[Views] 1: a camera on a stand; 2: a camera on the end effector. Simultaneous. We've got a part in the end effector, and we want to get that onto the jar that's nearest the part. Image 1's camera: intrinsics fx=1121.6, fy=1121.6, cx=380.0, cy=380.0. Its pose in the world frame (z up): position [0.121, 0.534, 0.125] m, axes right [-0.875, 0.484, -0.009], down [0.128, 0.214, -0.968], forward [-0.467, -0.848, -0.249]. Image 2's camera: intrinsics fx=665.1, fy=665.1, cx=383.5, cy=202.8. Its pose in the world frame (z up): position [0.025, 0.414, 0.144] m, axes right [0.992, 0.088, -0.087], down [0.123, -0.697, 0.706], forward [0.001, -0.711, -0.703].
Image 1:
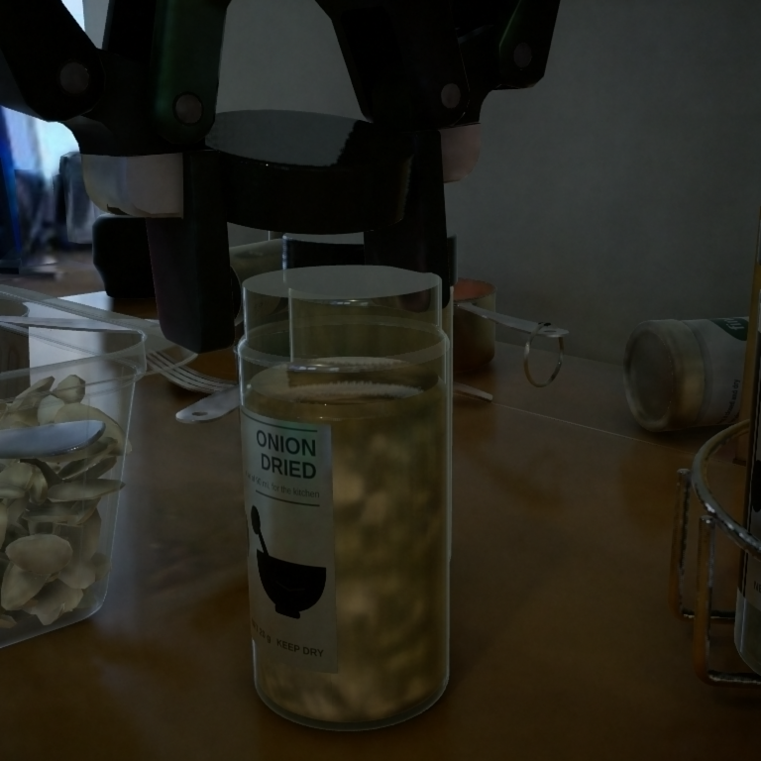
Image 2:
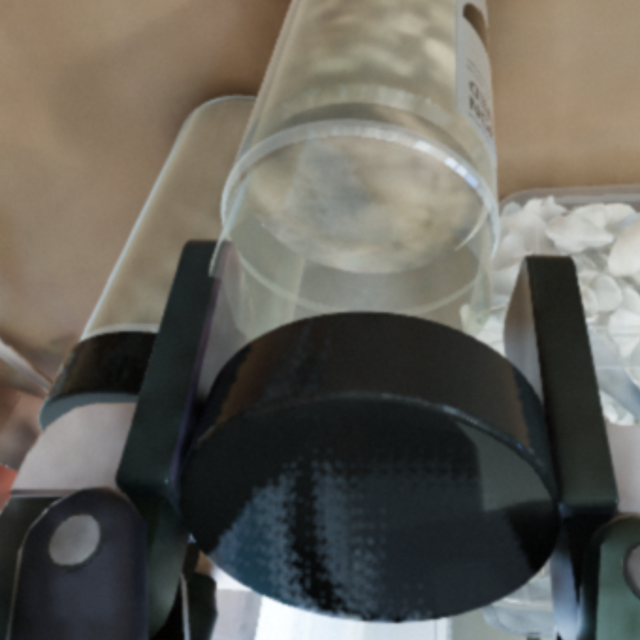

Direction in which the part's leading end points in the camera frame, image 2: [0.06, -0.53, 0.84]
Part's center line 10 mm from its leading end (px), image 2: (368, 508)
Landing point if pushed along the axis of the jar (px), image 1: (298, 276)
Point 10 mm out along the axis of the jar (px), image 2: (340, 362)
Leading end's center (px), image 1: (296, 198)

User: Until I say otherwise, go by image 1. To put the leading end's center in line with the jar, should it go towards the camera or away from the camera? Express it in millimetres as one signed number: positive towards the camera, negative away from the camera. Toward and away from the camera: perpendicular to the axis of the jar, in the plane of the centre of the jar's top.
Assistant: +5
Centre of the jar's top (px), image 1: (342, 279)
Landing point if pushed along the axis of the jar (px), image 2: (385, 337)
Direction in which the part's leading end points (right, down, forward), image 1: [-0.10, 0.90, 0.43]
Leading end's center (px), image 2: (374, 438)
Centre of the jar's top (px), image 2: (350, 300)

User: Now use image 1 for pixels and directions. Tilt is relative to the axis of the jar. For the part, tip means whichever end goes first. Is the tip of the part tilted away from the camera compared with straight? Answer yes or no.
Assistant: yes

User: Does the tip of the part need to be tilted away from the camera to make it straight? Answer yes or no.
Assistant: no

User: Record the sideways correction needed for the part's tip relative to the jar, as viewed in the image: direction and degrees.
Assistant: Right, 5.3°

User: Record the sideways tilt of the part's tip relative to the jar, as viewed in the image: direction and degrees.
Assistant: Left, 5.3°
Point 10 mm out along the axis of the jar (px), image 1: (341, 229)
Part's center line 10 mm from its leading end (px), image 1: (300, 148)
